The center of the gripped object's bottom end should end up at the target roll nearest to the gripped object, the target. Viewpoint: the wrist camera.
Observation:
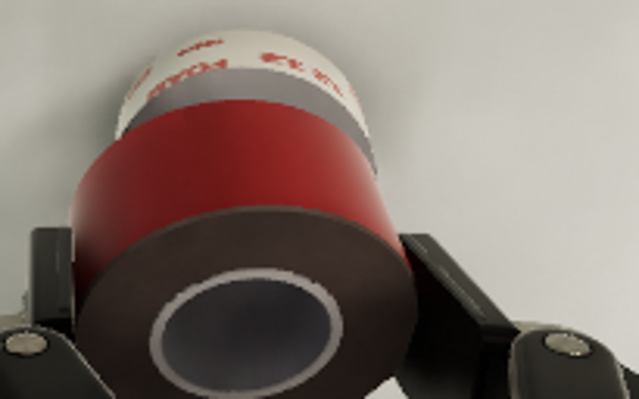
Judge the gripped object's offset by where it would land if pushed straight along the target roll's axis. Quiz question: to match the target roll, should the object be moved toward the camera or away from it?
Toward it

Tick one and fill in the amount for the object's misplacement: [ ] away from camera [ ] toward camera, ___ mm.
Away from camera, 3.5 mm

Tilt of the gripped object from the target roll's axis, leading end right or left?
left

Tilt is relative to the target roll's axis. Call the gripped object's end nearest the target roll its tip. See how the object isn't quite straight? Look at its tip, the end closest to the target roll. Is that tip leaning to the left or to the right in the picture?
Left

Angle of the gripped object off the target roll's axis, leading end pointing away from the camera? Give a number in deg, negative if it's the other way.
-10

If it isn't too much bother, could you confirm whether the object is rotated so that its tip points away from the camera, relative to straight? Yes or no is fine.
No
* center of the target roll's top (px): (241, 186)
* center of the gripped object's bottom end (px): (223, 223)
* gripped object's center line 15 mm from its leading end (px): (237, 287)
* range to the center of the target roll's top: 18.6 cm
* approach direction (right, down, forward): [0.11, -0.46, 0.88]
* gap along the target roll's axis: 6.1 mm
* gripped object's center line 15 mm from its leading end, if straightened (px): (224, 275)
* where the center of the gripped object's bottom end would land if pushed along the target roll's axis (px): (223, 203)
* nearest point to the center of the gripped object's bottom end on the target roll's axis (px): (242, 205)
